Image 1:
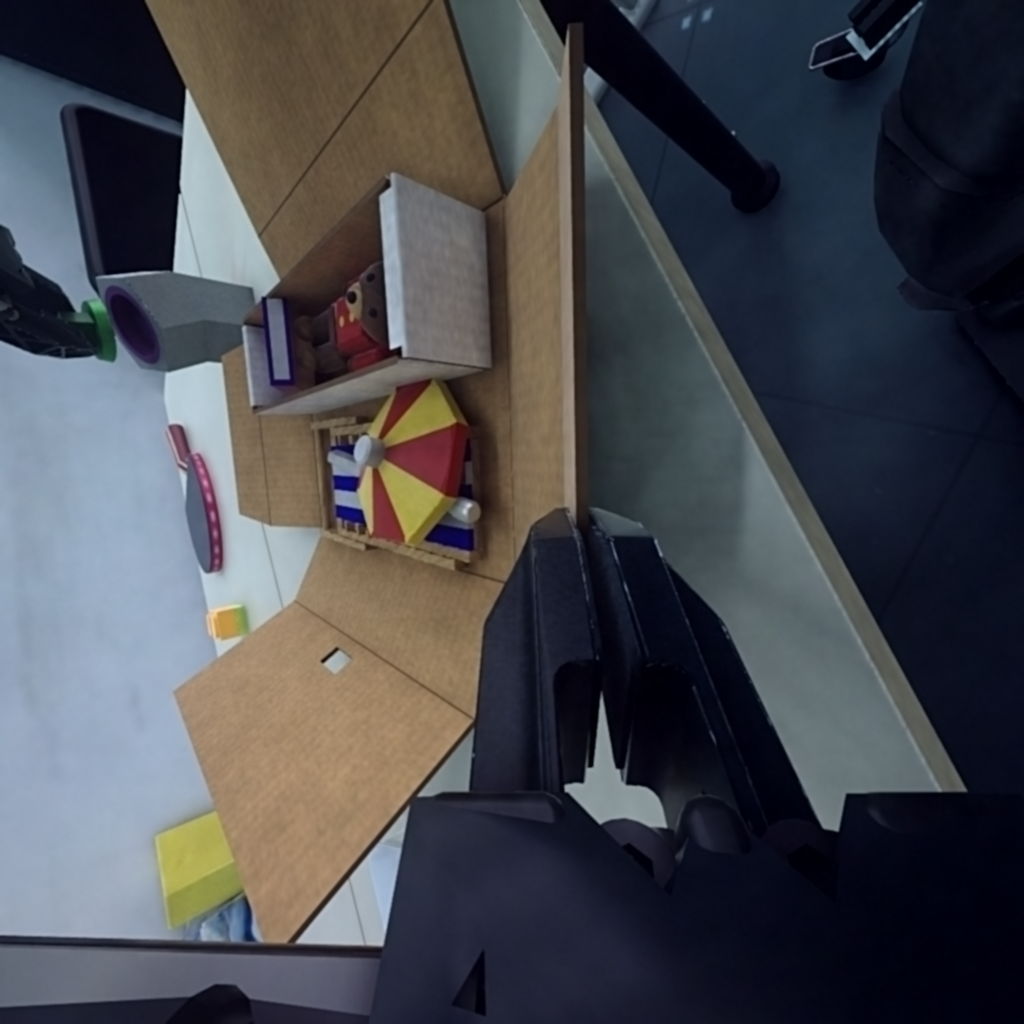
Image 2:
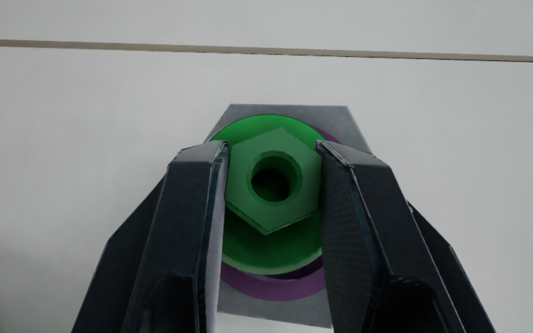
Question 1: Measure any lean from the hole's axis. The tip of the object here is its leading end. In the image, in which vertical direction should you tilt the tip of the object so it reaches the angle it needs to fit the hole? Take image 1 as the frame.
Up
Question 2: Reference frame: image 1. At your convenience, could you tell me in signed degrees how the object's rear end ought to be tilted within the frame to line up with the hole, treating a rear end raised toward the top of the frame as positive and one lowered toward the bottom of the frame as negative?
-15°
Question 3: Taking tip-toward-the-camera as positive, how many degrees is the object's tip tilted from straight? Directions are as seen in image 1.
8 degrees
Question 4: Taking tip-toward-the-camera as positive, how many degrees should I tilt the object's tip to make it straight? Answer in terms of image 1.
-8 degrees
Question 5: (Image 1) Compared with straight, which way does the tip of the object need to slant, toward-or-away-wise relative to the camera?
Away from the camera
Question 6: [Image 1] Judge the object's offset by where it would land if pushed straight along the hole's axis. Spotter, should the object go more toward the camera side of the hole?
Yes
